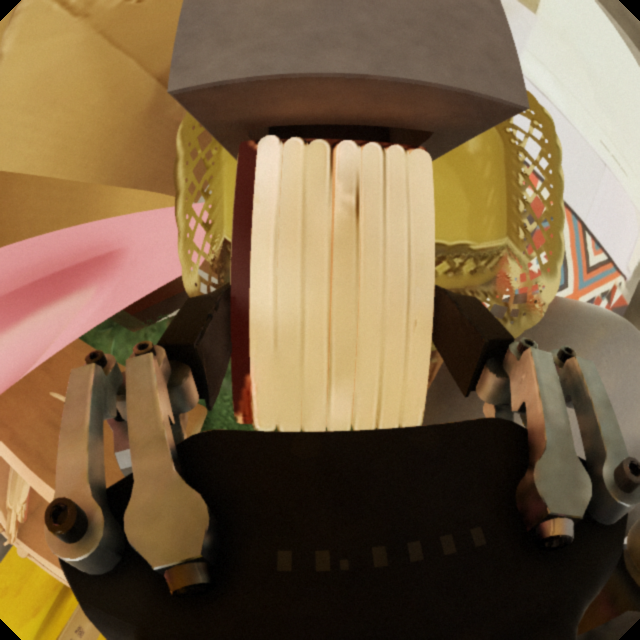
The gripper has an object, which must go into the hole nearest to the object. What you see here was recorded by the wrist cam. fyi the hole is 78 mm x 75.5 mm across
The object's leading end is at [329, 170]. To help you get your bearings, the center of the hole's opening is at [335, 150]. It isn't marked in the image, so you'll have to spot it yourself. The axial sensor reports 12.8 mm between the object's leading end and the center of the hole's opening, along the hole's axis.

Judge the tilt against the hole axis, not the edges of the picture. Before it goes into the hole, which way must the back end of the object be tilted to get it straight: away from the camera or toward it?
The back end must be tilted 9° away from the camera.
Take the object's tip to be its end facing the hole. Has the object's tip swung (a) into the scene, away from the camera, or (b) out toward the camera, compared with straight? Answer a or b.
a
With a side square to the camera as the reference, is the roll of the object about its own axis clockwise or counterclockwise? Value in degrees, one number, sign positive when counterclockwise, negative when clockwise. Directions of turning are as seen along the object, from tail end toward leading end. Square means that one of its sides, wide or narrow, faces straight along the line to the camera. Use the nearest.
-4
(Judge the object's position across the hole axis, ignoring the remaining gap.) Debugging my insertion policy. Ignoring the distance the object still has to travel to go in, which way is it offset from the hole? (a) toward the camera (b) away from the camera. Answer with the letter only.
a
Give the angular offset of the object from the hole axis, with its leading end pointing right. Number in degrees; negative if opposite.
1
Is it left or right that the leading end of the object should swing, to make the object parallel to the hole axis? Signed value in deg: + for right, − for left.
-1
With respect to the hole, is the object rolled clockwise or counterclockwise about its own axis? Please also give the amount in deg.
Clockwise, 1 degree
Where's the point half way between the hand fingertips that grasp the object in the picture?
[328, 277]
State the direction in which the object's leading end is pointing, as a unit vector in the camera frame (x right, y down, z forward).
[0.01, -0.99, -0.11]
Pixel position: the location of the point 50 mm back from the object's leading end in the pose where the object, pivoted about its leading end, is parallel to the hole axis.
[331, 272]
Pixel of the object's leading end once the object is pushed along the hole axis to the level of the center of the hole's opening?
[328, 146]
